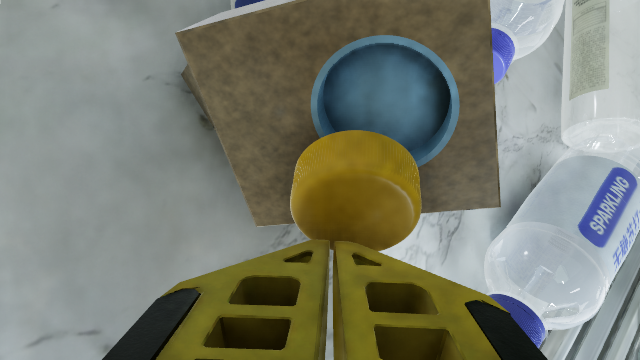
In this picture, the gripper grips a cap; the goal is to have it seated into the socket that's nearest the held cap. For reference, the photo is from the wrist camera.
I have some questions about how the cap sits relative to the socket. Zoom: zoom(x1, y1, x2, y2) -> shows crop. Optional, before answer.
zoom(200, 30, 520, 350)
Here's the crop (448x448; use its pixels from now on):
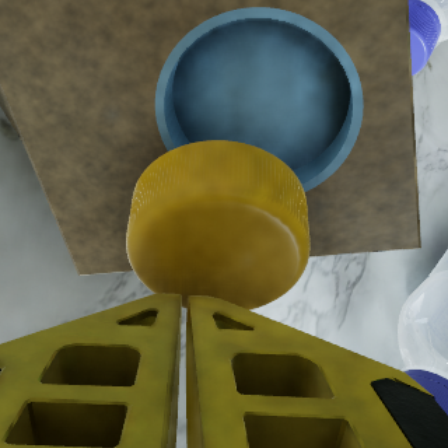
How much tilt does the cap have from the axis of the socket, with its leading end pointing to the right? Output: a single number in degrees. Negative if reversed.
-8.3
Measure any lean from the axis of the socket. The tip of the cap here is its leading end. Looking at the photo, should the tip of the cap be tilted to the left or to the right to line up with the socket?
To the right.
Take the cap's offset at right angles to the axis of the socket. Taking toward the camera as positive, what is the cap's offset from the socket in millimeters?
-14.9 mm
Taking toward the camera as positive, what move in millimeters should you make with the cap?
14.9 mm
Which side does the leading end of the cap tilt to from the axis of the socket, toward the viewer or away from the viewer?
toward
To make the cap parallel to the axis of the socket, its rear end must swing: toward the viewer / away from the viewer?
toward
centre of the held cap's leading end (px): (218, 210)
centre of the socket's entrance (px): (254, 113)
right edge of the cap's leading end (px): (303, 223)
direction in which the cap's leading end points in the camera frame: [0.09, -0.67, 0.74]
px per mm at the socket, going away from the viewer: 5.4
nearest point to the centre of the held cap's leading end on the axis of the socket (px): (249, 138)
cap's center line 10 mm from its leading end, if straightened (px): (209, 243)
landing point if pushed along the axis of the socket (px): (225, 182)
